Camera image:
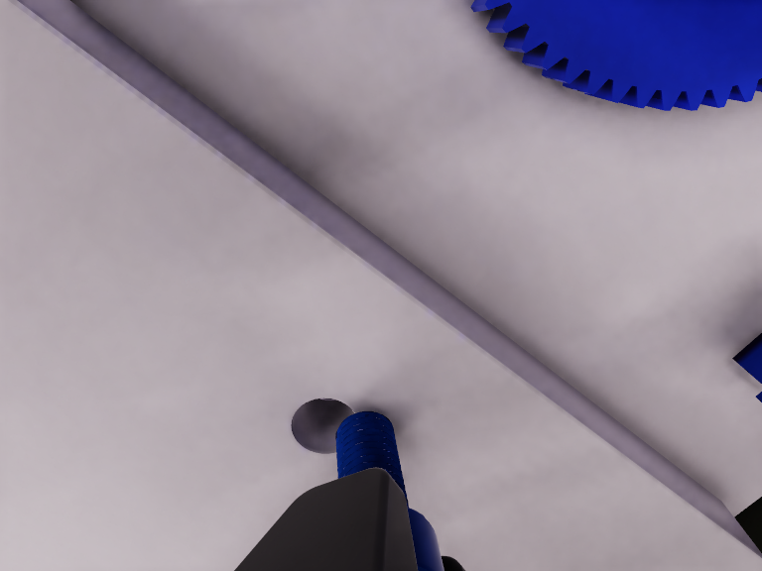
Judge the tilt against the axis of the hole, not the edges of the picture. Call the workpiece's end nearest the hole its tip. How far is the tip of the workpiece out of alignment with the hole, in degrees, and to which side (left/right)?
4 degrees, left
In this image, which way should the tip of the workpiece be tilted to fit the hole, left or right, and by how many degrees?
Right, 4 degrees
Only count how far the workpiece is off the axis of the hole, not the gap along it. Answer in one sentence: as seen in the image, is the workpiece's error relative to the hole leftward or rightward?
Its error is rightward.
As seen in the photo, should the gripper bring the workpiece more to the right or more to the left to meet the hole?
It should bring it more to the left.
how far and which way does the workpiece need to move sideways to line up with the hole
5.6 mm left
